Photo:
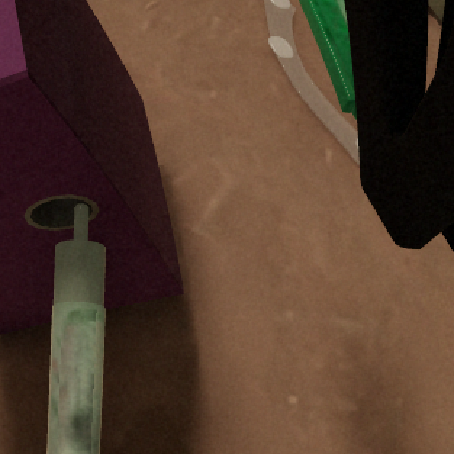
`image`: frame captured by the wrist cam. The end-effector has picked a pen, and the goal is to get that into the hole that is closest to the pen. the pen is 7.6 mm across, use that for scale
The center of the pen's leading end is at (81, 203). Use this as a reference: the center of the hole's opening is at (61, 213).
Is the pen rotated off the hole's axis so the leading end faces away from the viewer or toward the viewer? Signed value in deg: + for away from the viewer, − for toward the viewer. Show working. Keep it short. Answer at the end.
If it were straight, the pen would be seen about 60° from end-on
It's seen about 68° from end-on
Its back end leans 68 - 60 = 8° away from the viewer, so its leading end points toward the viewer
So: -8
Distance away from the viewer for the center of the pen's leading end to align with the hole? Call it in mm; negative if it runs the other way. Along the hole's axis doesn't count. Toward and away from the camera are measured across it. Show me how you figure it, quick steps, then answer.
Leading end at (81, 203), hole at (61, 213)
Gap along the axis ≈ 3.2 mm
Pushed straight in, it lands at (78, 186)
Its miss has a component of 24.3 px toward the viewer
Scale that way ≈ 3.11 px/mm
Offset = 24.3 / 3.11 = 7.8 mm
So: 7.8
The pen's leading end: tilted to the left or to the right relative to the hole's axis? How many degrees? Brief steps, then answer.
Leading end at (81, 203)
30 mm back along its center line: (75, 397)
If it were straight, that would be at (110, 391)
The difference has a component of 35.7 px to the left
At about 7.18 px/mm, that's 35.7 / 7.18 = 5.0 mm
Its back end leans asin(5.0 / 30) = 10° that way, so its leading end points to the right
So: 10° right
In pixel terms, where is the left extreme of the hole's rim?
(30, 217)
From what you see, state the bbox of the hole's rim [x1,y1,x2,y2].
[30, 198, 92, 227]
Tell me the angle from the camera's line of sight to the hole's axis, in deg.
61
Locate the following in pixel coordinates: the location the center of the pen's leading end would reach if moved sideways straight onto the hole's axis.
(64, 229)
